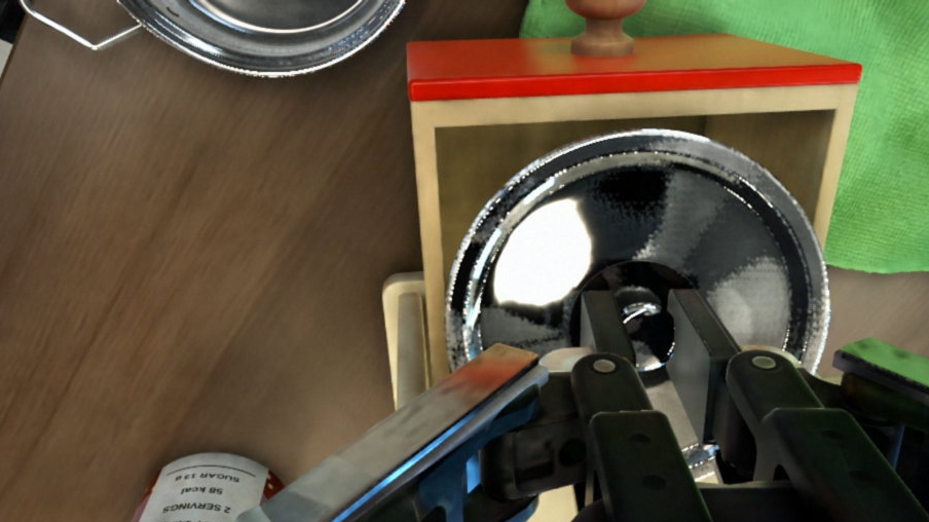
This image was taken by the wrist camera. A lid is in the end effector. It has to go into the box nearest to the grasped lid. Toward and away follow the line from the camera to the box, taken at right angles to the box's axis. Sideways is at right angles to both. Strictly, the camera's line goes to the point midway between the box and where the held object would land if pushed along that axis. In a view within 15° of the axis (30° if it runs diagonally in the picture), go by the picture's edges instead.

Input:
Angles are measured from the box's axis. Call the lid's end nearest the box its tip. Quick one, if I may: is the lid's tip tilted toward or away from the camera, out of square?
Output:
Away

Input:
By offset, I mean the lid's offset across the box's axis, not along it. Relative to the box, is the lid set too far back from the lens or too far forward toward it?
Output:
Too far forward toward the lens, 7.3 mm.
